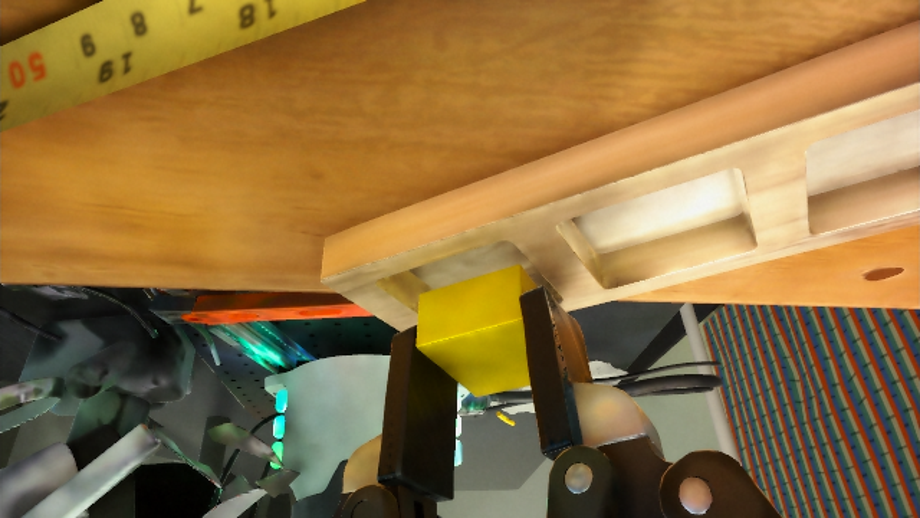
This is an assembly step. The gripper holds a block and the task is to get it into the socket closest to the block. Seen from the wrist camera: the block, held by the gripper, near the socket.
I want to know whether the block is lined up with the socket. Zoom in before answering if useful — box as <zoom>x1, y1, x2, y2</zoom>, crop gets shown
<zoom>300, 20, 720, 440</zoom>
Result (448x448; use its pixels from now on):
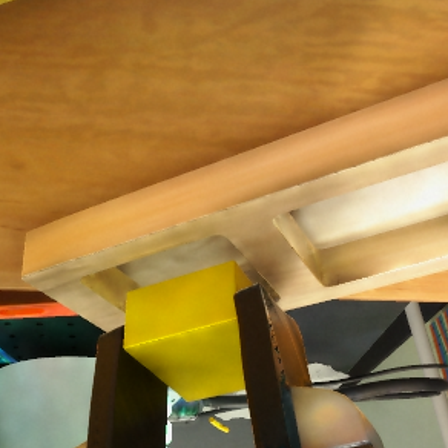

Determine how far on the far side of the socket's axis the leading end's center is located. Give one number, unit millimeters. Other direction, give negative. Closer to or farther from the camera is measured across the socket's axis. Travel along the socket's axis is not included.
0

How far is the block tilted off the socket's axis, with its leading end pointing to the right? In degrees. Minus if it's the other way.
2

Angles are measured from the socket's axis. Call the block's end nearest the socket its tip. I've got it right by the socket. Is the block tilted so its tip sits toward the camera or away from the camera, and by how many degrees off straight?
Tip away from the camera, 8°

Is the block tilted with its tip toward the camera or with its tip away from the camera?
It's tilted 8° with its tip away from the camera.

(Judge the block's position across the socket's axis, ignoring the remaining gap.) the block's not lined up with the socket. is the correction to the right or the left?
to the left

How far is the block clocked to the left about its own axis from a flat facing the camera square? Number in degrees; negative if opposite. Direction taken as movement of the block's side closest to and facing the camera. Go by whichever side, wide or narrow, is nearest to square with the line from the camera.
24

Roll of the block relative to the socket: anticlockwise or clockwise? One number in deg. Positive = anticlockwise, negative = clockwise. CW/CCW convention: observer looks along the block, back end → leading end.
-1
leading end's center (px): [208, 308]
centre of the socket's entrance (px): [183, 289]
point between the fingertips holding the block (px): [200, 325]
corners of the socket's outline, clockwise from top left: [74, 278], [222, 232], [283, 298], [154, 331]
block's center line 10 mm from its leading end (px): [209, 344]
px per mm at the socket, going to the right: 3.9
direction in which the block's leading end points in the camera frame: [0.00, -0.79, 0.61]
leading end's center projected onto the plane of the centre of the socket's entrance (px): [206, 287]
